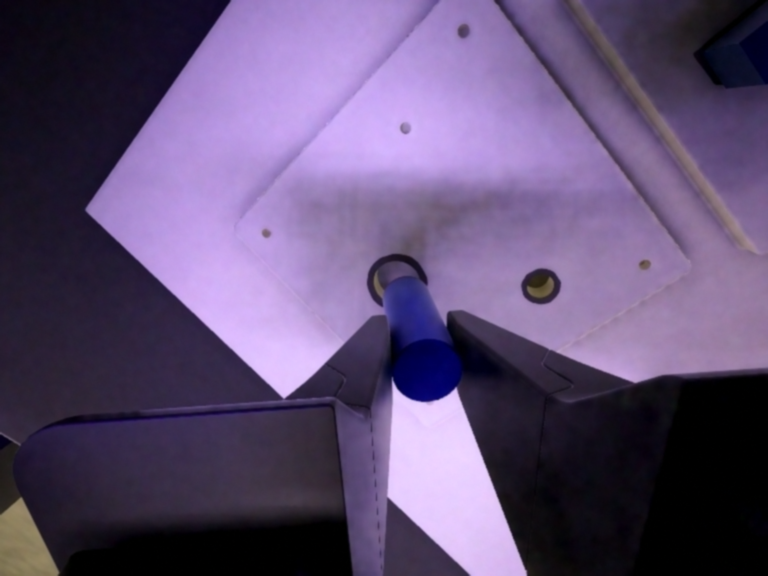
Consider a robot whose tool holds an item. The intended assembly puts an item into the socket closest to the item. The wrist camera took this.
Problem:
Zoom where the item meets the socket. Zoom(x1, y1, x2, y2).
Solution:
zoom(310, 230, 490, 410)
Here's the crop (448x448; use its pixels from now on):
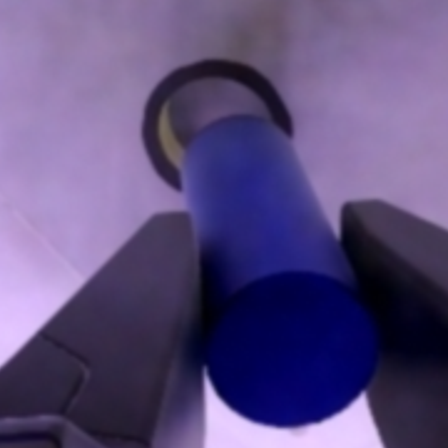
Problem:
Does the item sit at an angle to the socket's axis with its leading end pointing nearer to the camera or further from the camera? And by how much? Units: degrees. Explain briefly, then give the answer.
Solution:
Leading end at (239,170)
30 mm back along its center line: (266,262)
If it were straight, that would be at (207,278)
The difference has a component of 31.4 px nearer to the camera
At about 8.06 px/mm, that's 31.4 / 8.06 = 3.9 mm
Its rear end leans asin(3.9 / 30) = 7° that way, so its leading end points further from the camera
Answer: 7 deg further
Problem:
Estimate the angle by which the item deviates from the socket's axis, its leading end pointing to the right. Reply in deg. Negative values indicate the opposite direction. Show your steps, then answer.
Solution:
Leading end at (239,170)
30 mm back along its center line: (266,262)
If it were straight, that would be at (207,278)
The difference has a component of 50.5 px to the right
At about 9.25 px/mm, that's 50.5 / 9.25 = 5.5 mm
Its rear end leans asin(5.5 / 30) = 11° that way, so its leading end points to the left
Answer: -11
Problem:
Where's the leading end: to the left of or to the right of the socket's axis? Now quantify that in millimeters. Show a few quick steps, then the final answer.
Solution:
Leading end at (239,170), socket at (216,133)
Gap along the axis ≈ 9.9 mm
Pushed straight in, it lands at (247,142)
Its miss has a component of 32.9 px to the right
Scale that way ≈ 6.95 px/mm
Offset = 32.9 / 6.95 = 4.7 mm
Answer: 4.7 mm right
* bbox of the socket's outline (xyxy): [157, 77, 275, 188]
